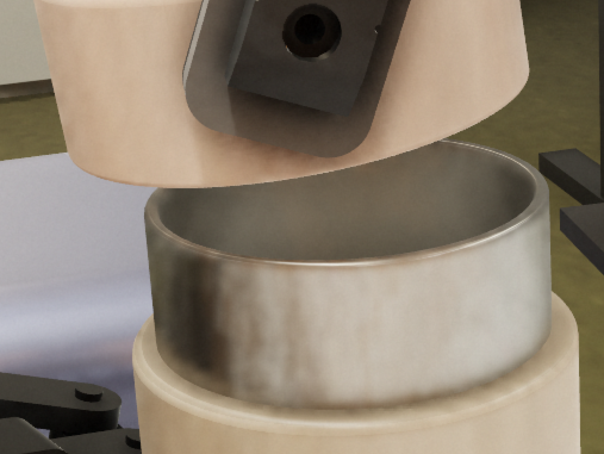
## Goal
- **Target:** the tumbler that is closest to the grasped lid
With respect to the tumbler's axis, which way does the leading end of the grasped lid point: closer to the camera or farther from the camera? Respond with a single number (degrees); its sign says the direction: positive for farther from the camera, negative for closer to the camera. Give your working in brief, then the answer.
Leading end at [296, 106]
10 mm back along its center line: [284, 36]
If it were straight, that would be at [292, 35]
The difference has a component of 0.1 px closer to the camera
At about 1.69 px/mm, that's 0.1 / 1.69 = 0.1 mm
Its top leans asin(0.1 / 10) = 1° that way, so its leading end points farther from the camera
So: 1

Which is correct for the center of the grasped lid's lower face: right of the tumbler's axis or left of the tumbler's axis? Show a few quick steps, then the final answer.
Leading end at [296, 106], tumbler at [344, 191]
Gap along the axis ≈ 12.9 mm
Pushed straight on, it lands at [302, 195]
Its miss has a component of 42.0 px left
Scale that way ≈ 7.17 px/mm
Offset = 42.0 / 7.17 = 5.9 mm
So: Left

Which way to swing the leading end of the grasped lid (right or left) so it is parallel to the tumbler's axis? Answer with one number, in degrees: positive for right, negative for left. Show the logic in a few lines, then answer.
Leading end at [296, 106]
10 mm back along its center line: [284, 36]
If it were straight, that would be at [292, 35]
The difference has a component of 8.1 px left
At about 7.38 px/mm, that's 8.1 / 7.38 = 1.1 mm
Its top leans asin(1.1 / 10) = 6° that way, so its leading end points right
So: -6

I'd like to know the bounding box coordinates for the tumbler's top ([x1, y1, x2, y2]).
[143, 133, 548, 263]

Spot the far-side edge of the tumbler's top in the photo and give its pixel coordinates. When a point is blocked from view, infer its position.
[338, 133]

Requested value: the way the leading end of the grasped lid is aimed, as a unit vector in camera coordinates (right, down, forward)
[0.18, 0.94, 0.30]

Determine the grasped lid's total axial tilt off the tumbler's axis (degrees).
6°
